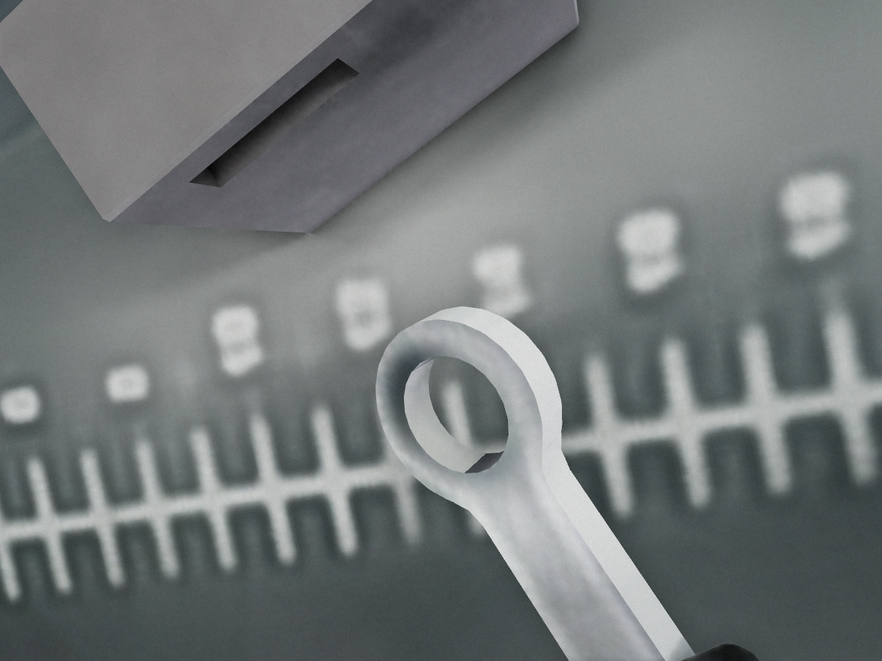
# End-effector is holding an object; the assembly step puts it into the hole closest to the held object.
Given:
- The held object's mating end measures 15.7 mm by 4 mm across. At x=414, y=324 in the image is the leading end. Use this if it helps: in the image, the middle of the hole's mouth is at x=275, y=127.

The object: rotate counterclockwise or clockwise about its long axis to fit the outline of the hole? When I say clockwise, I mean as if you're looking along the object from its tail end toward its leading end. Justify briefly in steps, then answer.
Across its leading end, its midline runs from x=381, y=348 to x=449, y=298
Matched to the hole, that would run from x=372, y=352 to x=456, y=295
So it's rolled about 21° counterclockwise
=> clockwise
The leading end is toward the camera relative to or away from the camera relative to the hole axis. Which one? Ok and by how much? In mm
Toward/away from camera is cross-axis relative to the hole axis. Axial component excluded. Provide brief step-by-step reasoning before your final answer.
Leading end at x=414, y=324, hole at x=275, y=127
Gap along the axis ≈ 21.9 mm
Pushed straight in, it lands at x=270, y=115
Its miss has a component of 12.3 px toward the camera
Scale that way ≈ 4.53 px/mm
Offset = 12.3 / 4.53 = 2.7 mm
=> toward, 2.7 mm
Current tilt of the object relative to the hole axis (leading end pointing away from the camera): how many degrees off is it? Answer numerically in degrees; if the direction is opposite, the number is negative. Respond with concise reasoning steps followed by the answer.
If it were straight, the object would be seen about 86° from end-on
It's seen about 85° from end-on
Its tail end leans 86 - 85 = 1° toward the camera, so its leading end points away from the camera
=> +1
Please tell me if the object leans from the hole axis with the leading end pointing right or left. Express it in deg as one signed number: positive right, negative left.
+1
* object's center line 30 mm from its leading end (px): x=611, y=626
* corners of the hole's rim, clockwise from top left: x=188, y=182, x=337, y=58, x=359, y=73, x=220, y=187
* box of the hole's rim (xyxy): [188, 58, 359, 187]
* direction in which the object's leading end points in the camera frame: [-0.55, -0.83, 0.05]
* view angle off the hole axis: 68°
